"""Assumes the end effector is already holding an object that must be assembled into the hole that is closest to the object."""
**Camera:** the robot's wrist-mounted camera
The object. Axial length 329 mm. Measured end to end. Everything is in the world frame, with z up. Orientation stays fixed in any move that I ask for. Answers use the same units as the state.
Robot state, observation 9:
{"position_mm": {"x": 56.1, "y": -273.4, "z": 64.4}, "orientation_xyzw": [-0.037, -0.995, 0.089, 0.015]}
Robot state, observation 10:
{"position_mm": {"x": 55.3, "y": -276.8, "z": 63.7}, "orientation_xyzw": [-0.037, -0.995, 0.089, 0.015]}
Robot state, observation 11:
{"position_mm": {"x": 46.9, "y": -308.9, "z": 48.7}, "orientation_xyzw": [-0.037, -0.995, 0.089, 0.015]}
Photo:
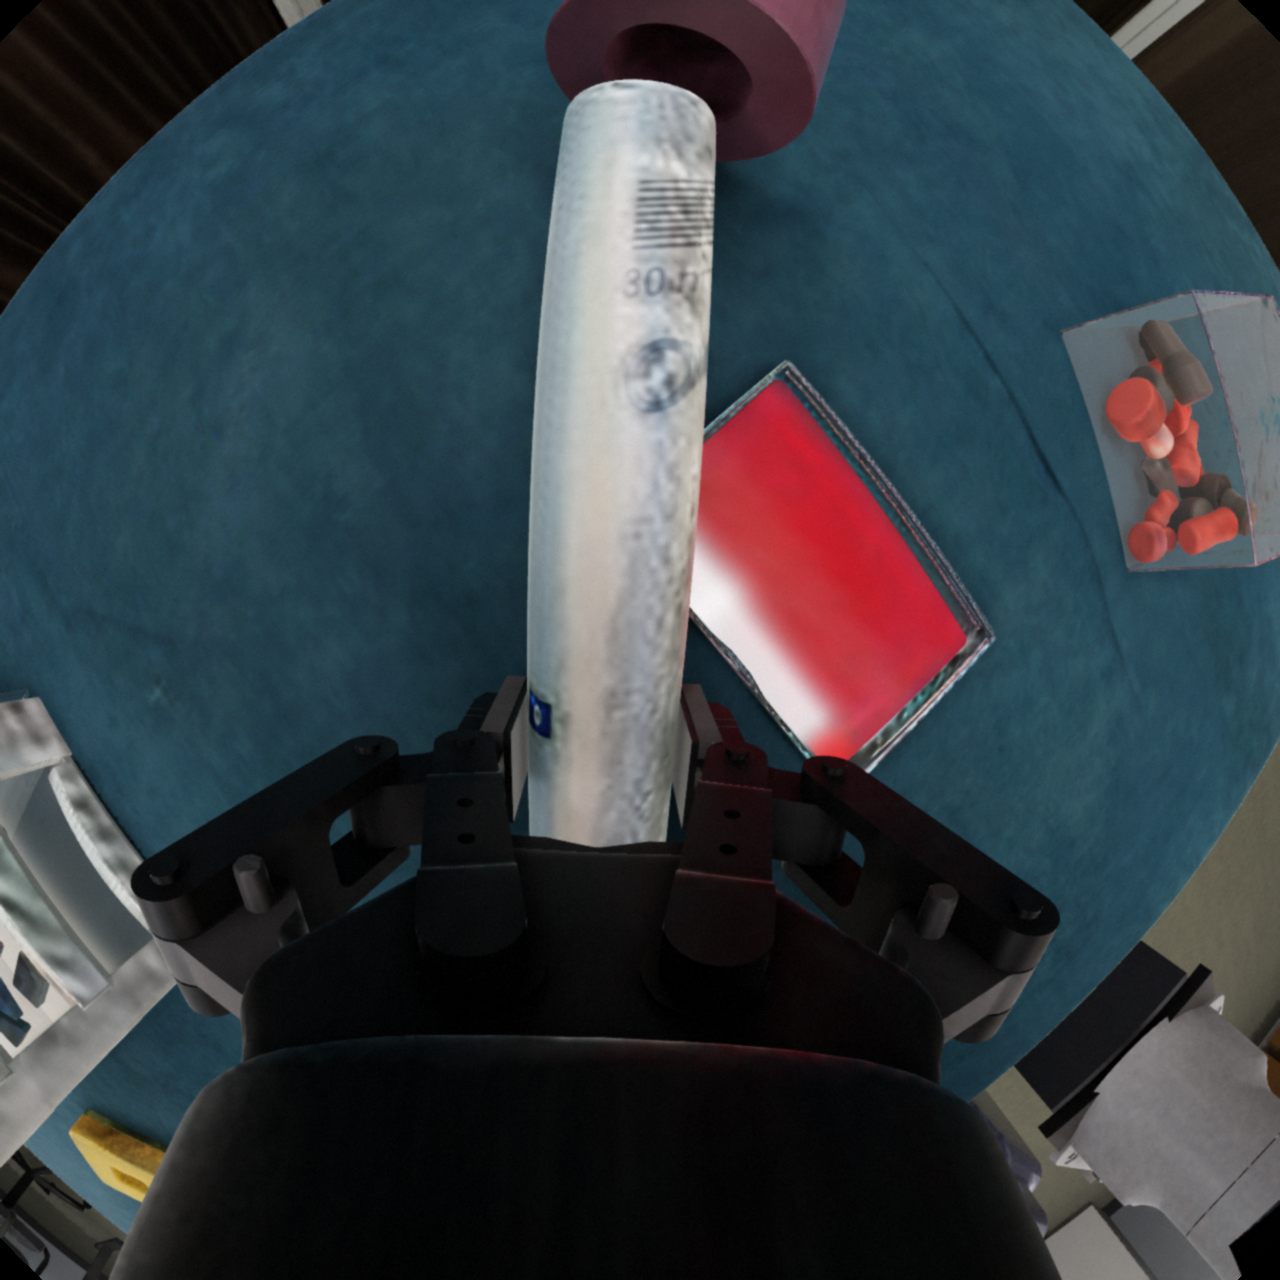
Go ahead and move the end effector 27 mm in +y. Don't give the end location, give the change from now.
{"x": 0.0, "y": 27.0, "z": 0.0}
